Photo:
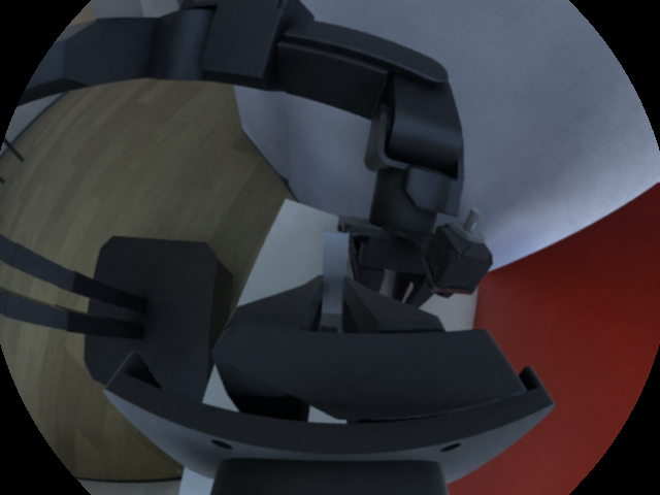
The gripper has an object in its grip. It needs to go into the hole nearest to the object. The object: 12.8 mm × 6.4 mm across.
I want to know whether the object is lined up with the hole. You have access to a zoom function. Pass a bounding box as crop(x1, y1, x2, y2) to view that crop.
crop(250, 230, 410, 390)
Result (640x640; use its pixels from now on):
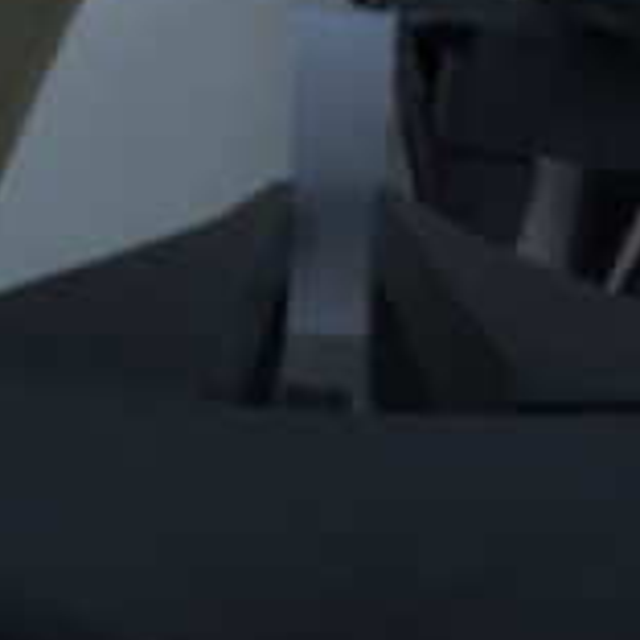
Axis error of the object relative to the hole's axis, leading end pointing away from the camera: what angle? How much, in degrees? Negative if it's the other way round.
12
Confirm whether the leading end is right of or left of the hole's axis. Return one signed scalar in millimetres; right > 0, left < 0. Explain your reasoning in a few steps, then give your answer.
Leading end at (325, 321), hole at (304, 397)
Gap along the axis ≈ 16.7 mm
Pushed straight in, it lands at (307, 411)
Its miss has a component of 4.8 px right
Scale that way ≈ 6.14 px/mm
Offset = 4.8 / 6.14 = 0.8 mm
Answer: 0.8
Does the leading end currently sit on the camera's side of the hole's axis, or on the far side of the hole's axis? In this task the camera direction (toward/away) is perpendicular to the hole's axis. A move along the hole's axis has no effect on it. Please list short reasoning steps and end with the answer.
Leading end at (325, 321), hole at (304, 397)
Gap along the axis ≈ 16.7 mm
Pushed straight in, it lands at (307, 411)
Its miss has a component of 13.0 px towards the camera
Scale that way ≈ 3.09 px/mm
Offset = 13.0 / 3.09 = 4.2 mm
Answer: Camera's side
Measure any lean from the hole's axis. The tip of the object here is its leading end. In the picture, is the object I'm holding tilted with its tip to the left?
No
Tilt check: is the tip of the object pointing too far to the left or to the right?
right
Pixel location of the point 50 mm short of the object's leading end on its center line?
(346, 10)
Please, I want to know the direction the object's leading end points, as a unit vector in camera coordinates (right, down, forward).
[-0.05, 0.92, 0.38]
